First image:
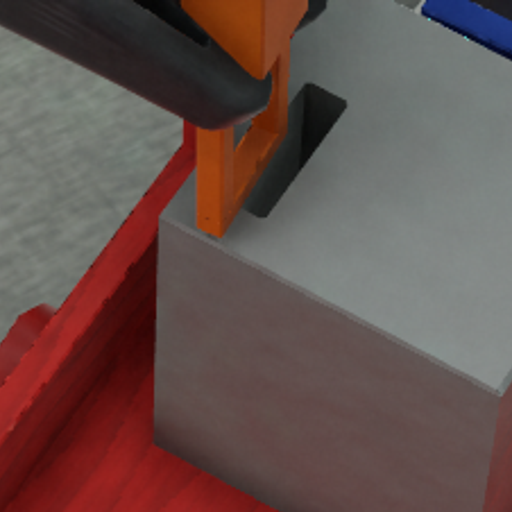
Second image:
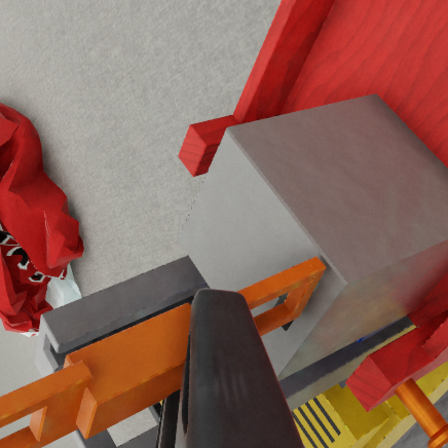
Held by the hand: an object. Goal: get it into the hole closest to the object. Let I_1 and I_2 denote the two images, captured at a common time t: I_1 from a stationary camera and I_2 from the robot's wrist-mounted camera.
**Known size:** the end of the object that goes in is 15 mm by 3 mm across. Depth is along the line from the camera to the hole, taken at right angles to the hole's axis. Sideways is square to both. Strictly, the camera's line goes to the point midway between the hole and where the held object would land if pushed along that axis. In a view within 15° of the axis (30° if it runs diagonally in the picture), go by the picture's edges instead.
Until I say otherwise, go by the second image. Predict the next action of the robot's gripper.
Roll the object 4 degrees clockwise, as seen from its tail end. Move the object 0.8 mm toward the bottom of the picture and 6.3 mm away from the viewer. Then push it straight in.
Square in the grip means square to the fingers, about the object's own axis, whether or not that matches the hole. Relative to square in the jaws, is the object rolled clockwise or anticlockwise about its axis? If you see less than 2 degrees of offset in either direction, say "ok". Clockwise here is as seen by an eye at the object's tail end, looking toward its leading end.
ok
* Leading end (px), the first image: [242, 180]
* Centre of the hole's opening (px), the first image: [286, 149]
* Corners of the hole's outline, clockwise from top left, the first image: [307, 80], [350, 102], [264, 220], [220, 197]
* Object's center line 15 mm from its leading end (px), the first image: [243, 92]
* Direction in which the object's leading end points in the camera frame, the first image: [-0.01, 0.51, 0.86]
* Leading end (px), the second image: [308, 287]
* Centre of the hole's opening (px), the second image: [294, 297]
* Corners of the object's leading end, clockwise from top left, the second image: [316, 254], [327, 266], [299, 317], [289, 305]
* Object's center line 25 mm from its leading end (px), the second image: [199, 338]
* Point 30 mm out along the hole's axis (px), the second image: [162, 355]
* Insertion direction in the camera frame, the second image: [0.77, -0.21, 0.61]
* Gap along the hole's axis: 0.9 mm
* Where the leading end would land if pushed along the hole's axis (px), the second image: [311, 285]
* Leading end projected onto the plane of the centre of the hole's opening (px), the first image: [241, 185]
